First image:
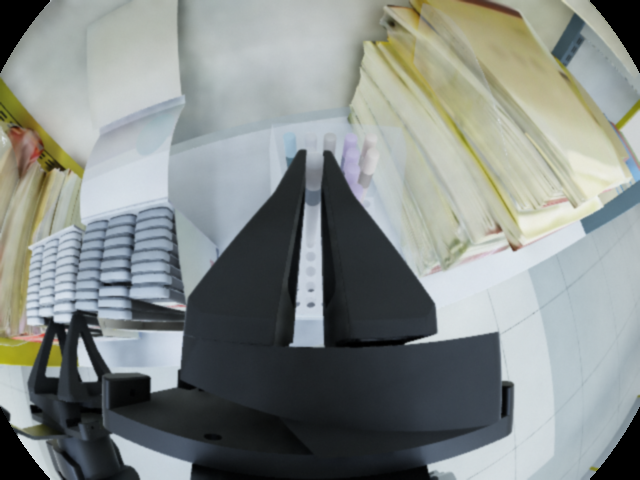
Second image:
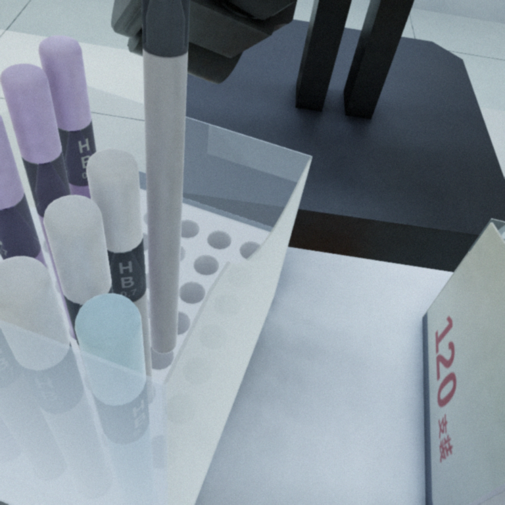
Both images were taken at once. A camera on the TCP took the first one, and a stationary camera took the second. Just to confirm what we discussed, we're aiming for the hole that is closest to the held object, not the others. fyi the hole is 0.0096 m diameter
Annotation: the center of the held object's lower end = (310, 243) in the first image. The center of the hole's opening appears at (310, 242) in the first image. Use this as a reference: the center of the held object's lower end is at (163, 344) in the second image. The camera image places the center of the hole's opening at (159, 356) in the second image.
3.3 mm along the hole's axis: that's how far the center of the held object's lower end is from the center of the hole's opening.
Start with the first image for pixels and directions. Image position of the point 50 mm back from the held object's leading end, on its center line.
(311, 226)
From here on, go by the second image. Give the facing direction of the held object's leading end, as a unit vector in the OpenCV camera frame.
[-0.12, 0.71, 0.70]
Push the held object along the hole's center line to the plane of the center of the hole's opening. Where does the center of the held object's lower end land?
(163, 349)
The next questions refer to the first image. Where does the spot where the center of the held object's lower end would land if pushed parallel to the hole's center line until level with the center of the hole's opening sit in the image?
(310, 245)
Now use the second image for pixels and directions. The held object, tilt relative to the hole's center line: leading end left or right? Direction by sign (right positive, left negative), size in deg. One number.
-1
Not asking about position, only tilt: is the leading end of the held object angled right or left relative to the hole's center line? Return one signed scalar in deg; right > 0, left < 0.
-1
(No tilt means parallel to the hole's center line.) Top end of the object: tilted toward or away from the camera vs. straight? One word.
away
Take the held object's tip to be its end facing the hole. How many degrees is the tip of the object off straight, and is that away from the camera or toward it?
6°, toward the camera
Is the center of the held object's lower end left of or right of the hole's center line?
right
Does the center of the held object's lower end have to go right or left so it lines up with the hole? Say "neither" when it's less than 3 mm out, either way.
neither
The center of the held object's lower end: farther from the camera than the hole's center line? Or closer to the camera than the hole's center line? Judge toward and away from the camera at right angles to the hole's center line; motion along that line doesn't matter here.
farther
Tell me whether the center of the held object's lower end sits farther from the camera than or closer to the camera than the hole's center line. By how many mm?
farther, 2 mm
